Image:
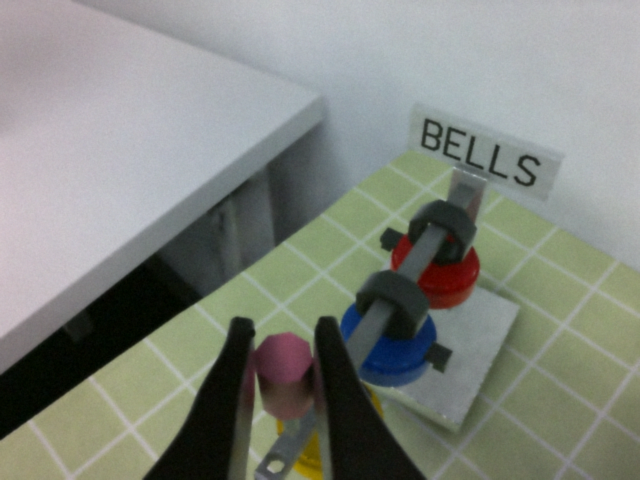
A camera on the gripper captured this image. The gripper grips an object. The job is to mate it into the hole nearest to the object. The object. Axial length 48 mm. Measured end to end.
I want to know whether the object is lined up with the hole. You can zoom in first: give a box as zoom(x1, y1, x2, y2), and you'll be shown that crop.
zoom(240, 370, 350, 480)
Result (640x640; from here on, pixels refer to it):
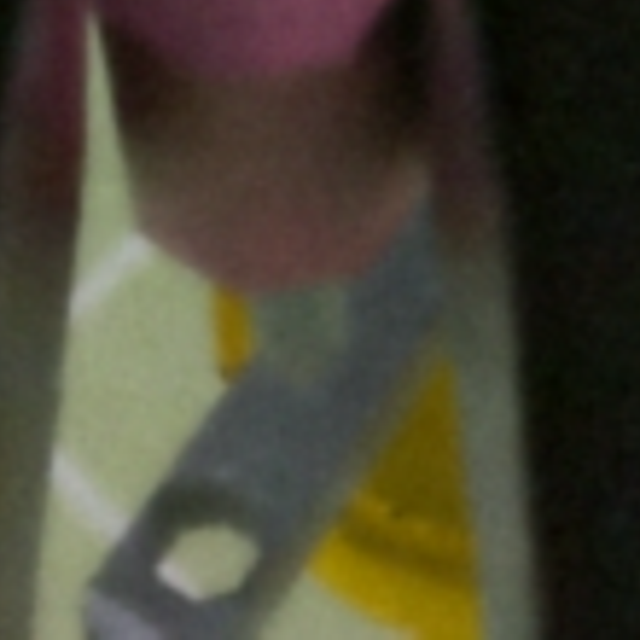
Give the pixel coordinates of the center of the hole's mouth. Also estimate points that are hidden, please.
(204, 539)
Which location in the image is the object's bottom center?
(302, 369)
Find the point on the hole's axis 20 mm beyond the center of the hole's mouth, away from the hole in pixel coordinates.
(183, 404)
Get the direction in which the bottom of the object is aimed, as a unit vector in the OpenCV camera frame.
[0.01, 0.66, 0.75]
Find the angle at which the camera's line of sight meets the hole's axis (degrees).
21.3
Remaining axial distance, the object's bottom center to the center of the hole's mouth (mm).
24 mm
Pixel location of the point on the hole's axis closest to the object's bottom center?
(177, 373)
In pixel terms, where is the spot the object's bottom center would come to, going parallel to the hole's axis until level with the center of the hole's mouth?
(318, 536)
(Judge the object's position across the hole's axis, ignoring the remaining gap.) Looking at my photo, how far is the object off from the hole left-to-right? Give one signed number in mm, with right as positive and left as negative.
+7 mm
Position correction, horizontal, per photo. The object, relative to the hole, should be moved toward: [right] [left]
Left
